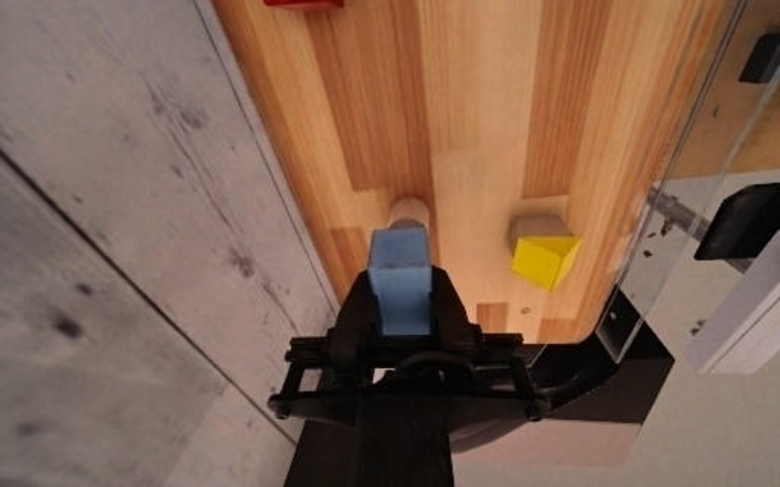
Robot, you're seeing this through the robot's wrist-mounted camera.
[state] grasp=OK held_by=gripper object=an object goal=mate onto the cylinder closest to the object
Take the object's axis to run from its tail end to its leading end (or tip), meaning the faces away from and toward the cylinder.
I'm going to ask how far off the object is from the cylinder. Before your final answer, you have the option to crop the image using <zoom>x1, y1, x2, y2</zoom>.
<zoom>330, 200, 490, 360</zoom>
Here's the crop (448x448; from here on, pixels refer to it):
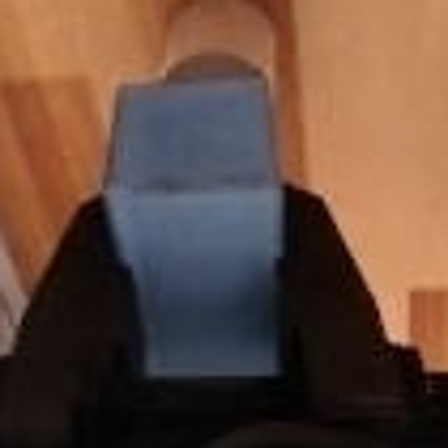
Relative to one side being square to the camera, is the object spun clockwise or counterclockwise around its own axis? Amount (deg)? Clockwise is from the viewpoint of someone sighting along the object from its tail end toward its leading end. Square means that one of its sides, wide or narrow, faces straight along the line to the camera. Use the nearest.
counterclockwise, 4°
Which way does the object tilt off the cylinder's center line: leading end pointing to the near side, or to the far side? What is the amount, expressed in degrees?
near side, 2°
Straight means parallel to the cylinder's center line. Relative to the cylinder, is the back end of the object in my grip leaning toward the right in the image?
Yes
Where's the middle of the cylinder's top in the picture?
[216, 101]
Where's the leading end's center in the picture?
[203, 195]
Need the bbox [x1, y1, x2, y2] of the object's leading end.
[116, 72, 273, 290]
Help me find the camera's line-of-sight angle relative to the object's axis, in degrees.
44°
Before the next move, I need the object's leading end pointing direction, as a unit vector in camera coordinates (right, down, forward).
[0.04, -0.62, 0.78]
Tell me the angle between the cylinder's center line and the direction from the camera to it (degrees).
35°
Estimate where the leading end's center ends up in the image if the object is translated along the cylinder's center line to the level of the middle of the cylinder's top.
[215, 100]
